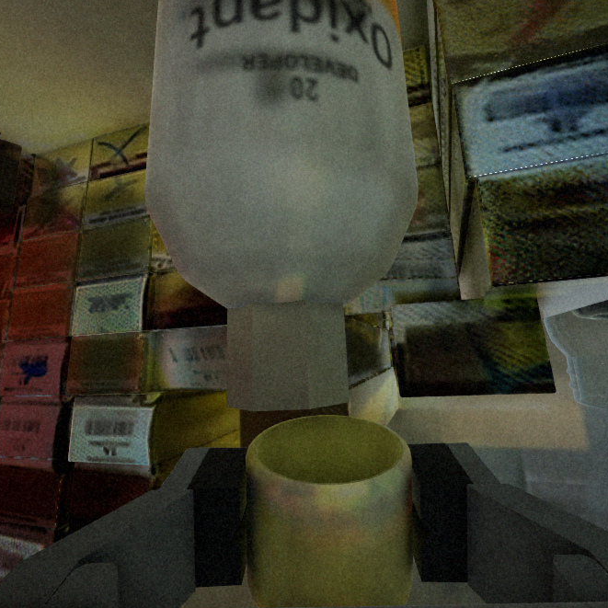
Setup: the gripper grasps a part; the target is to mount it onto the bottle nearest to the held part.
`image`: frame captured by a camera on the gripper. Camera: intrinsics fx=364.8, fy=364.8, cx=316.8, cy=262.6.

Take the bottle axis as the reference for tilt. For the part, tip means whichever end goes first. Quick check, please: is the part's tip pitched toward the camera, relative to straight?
Yes

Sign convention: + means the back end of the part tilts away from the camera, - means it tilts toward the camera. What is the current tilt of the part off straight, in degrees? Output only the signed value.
+11

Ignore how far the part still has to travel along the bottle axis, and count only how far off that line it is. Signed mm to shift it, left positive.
8 mm

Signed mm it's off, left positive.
-8 mm

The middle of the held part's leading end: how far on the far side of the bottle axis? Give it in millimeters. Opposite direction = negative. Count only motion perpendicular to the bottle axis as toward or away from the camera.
-5

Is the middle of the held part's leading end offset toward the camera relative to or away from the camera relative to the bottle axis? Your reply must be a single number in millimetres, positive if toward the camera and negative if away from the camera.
5

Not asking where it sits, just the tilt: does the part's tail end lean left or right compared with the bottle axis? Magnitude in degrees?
1° left
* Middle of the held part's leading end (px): [327, 443]
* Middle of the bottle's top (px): [291, 401]
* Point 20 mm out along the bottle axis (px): [293, 500]
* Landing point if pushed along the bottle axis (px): [325, 402]
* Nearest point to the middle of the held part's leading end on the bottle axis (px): [292, 439]
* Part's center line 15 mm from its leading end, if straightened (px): [331, 525]
